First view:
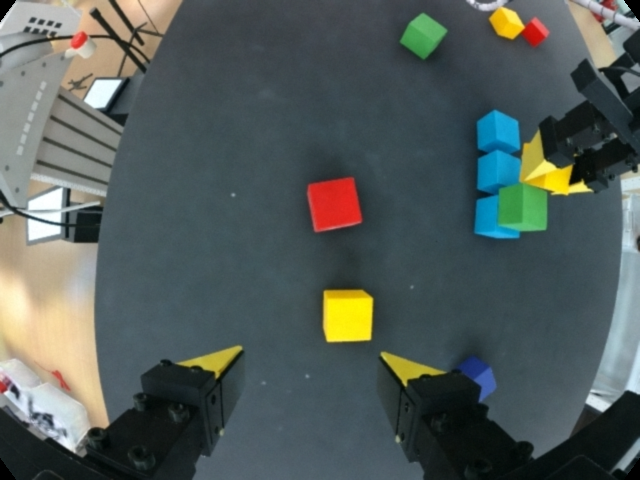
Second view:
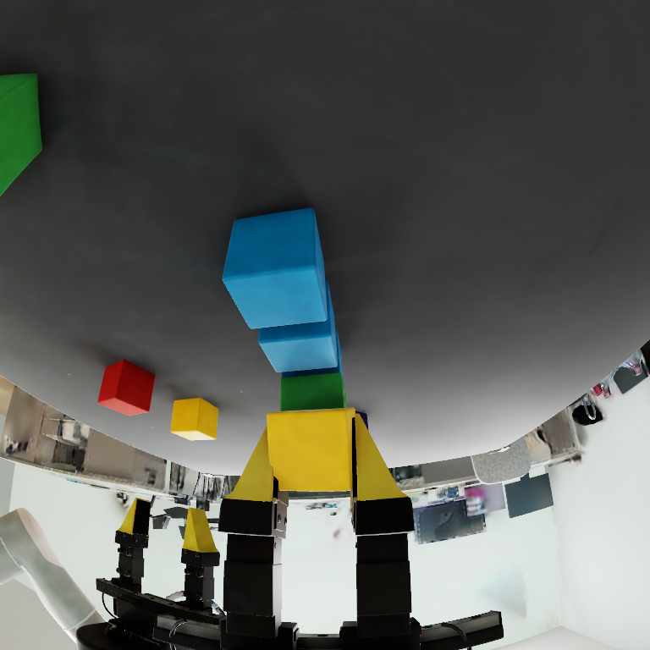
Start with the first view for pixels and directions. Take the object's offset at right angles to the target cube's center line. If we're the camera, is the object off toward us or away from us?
away from us
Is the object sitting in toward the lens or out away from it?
out
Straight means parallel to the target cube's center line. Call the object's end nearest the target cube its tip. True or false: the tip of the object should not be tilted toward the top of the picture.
True
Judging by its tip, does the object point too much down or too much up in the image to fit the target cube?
up
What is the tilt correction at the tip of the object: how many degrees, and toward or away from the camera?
11° toward the camera
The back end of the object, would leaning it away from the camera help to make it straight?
Yes
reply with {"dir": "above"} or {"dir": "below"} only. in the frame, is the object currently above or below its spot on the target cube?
{"dir": "below"}
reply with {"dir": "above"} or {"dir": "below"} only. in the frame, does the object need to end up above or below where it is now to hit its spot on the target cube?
{"dir": "above"}
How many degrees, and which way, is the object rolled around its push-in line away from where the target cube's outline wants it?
5° counterclockwise.
